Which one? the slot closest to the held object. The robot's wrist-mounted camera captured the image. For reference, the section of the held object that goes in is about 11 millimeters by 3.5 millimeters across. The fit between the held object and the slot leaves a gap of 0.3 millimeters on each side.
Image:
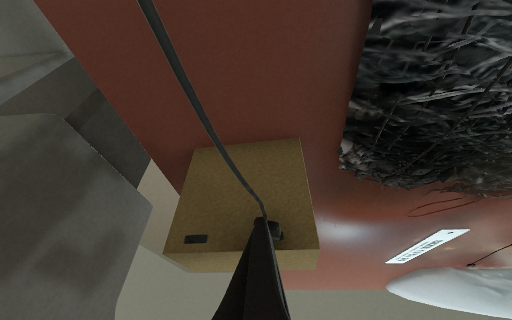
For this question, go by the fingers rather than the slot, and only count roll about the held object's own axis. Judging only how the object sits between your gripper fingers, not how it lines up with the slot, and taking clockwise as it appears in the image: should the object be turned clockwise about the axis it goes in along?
No
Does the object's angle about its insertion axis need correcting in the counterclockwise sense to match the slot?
Yes.
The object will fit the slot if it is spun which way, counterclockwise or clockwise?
counterclockwise
